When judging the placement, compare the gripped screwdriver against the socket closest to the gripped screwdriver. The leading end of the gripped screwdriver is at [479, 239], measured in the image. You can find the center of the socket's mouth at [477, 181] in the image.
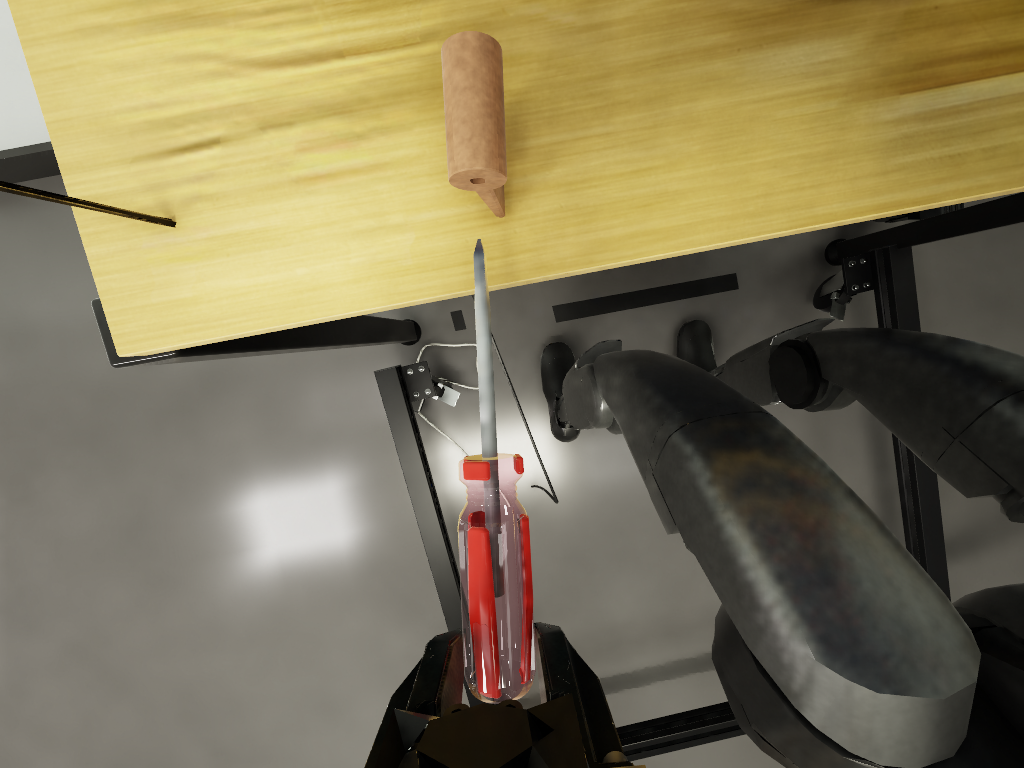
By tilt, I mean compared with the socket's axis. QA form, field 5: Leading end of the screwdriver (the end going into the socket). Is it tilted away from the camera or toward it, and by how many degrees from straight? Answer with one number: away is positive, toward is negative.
10°
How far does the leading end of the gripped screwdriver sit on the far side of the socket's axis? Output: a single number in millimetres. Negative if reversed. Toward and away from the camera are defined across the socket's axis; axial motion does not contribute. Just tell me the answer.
0.1
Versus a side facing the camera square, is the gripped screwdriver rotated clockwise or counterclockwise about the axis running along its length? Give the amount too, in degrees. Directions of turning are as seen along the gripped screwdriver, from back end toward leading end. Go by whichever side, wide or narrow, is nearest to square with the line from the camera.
Hard to tell from this view: somewhere between 14 degrees clockwise and 21 degrees counterclockwise. I'd look again from closer, or from another side.
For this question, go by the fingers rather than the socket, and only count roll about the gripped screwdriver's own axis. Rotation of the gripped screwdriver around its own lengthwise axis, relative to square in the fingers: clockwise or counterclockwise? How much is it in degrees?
Hard to tell from this view: somewhere between 15 degrees clockwise and 20 degrees counterclockwise. I'd look again from closer, or from another side.
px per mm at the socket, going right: 2.7
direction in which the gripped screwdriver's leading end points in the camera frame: [-0.05, -1.00, 0.05]
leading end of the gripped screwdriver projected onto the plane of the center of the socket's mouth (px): [476, 181]
